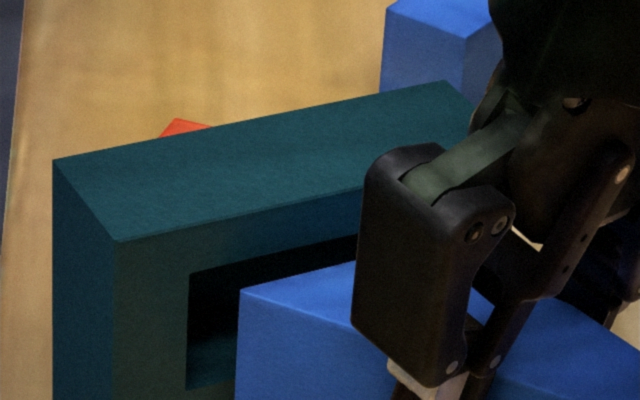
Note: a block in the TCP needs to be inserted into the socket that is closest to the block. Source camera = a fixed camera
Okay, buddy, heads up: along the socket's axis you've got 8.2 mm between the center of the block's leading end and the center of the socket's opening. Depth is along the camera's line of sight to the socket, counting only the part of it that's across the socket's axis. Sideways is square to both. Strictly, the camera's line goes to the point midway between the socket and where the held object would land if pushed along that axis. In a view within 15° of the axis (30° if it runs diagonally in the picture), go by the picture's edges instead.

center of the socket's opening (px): (312, 302)
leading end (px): (350, 319)
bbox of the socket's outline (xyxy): [184, 214, 438, 391]
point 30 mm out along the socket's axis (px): (364, 362)
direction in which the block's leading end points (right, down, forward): [-0.55, -0.39, 0.74]
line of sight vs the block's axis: 44.5°
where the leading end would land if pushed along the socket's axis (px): (336, 303)
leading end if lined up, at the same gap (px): (326, 318)

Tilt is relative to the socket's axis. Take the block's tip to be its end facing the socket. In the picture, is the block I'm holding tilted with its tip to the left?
Yes

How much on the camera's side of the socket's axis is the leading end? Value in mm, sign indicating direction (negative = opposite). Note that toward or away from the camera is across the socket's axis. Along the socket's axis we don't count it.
-6

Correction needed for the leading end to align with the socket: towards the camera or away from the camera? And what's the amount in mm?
towards, 6 mm

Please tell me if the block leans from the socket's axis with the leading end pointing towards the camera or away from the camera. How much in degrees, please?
away, 1.5°

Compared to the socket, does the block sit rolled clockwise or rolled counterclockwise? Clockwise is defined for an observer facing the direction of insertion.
clockwise

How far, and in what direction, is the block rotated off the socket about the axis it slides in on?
3.4 degrees clockwise
